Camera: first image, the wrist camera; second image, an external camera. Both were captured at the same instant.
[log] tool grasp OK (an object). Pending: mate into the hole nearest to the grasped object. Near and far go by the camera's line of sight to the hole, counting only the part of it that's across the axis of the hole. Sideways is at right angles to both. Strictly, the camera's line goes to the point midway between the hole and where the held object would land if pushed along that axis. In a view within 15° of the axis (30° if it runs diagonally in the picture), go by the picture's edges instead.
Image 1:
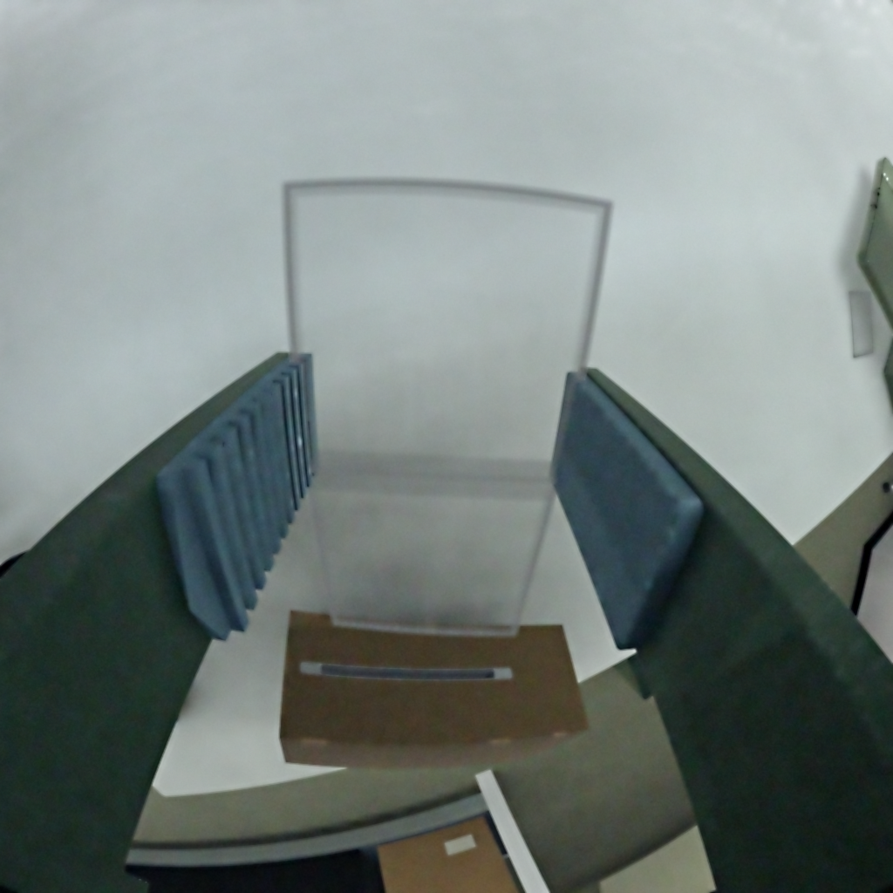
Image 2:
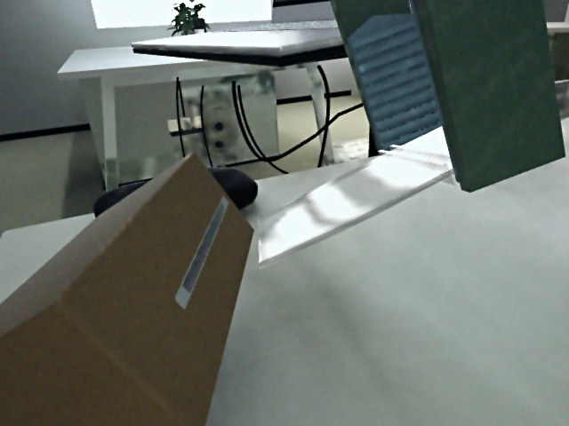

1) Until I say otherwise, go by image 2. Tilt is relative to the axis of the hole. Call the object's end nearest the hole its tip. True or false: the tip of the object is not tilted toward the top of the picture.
False
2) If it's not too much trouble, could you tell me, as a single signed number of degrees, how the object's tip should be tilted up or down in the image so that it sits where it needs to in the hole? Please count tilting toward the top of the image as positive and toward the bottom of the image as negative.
-4°
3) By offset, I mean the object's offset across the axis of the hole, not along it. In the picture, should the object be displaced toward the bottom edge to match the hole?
No
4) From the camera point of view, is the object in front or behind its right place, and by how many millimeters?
Behind, 1 mm
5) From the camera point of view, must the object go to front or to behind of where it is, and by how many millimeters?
To front, 1 mm
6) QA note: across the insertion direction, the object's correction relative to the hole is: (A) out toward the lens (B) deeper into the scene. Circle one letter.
A
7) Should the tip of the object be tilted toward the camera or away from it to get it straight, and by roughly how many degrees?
Away from the camera, 14°
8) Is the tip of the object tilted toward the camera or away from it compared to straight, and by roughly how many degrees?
Toward the camera, 14°
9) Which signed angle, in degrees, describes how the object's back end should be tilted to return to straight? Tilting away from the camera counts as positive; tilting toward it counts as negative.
-14°
